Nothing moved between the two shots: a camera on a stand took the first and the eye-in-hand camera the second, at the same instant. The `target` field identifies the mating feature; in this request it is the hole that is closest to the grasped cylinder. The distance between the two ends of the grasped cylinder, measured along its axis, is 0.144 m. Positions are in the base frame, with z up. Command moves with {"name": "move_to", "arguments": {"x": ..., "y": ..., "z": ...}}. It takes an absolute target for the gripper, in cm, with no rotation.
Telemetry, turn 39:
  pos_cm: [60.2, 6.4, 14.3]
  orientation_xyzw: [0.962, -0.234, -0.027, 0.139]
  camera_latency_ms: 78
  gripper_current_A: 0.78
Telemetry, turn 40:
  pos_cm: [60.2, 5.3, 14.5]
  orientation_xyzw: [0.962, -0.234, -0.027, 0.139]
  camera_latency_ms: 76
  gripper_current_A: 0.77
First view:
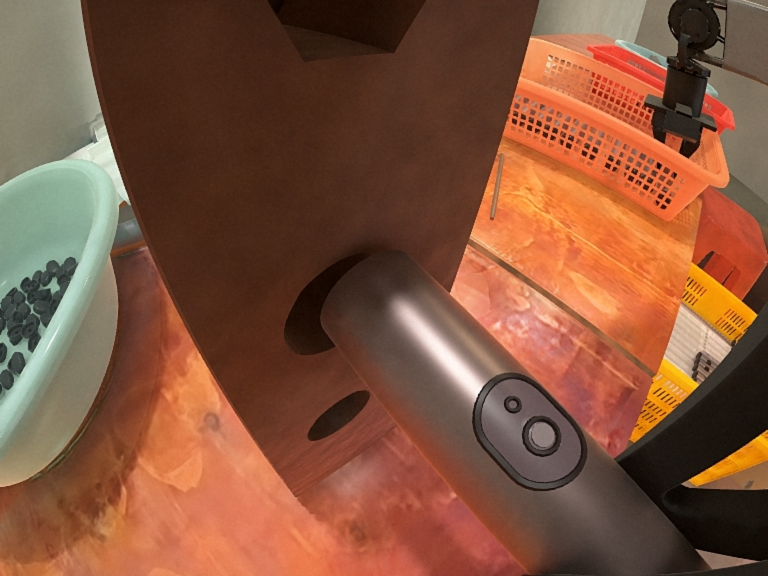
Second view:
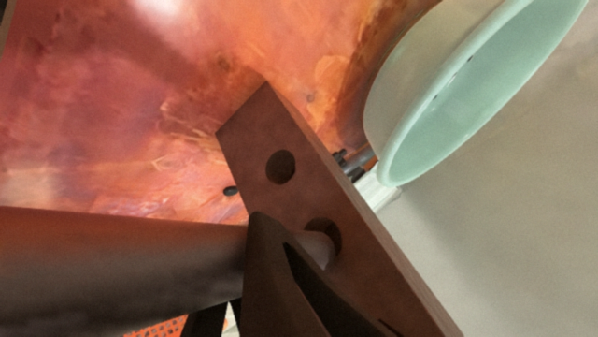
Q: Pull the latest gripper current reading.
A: 0.77 A
